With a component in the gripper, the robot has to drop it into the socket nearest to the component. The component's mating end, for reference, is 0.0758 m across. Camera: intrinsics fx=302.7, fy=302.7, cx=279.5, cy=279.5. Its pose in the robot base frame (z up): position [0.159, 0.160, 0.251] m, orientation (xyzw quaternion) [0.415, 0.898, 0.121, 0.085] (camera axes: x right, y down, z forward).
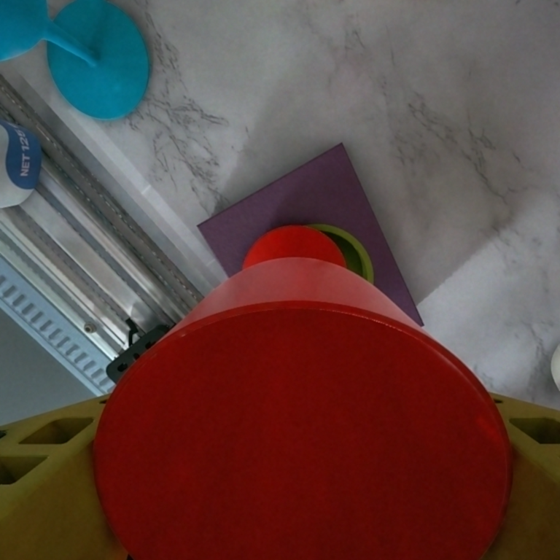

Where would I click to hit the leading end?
[294, 278]
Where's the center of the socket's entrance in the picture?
[315, 282]
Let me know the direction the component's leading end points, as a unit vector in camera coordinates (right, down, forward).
[0.04, -0.27, 0.96]
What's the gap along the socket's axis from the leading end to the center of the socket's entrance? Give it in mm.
Can't tell exactly from this far: probably 0 to 21 mm. A closer look would settle it.
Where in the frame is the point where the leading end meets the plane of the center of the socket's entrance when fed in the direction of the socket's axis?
[294, 275]
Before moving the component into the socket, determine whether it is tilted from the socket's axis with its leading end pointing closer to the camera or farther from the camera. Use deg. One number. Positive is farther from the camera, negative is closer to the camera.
1
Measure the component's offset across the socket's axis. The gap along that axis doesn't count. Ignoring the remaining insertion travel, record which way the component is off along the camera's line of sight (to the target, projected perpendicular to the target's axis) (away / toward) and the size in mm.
Toward, 7.1 mm
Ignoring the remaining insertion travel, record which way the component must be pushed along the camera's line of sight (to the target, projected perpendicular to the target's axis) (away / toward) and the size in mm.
Away, 7.1 mm
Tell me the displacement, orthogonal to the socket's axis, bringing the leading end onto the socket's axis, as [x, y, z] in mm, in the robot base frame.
[-6.0, 15.5, 0.0]
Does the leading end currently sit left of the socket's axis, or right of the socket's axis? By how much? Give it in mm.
15.0 mm left
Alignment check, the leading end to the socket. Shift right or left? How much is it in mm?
15.0 mm right
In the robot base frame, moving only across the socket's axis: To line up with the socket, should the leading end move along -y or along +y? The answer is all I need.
+y
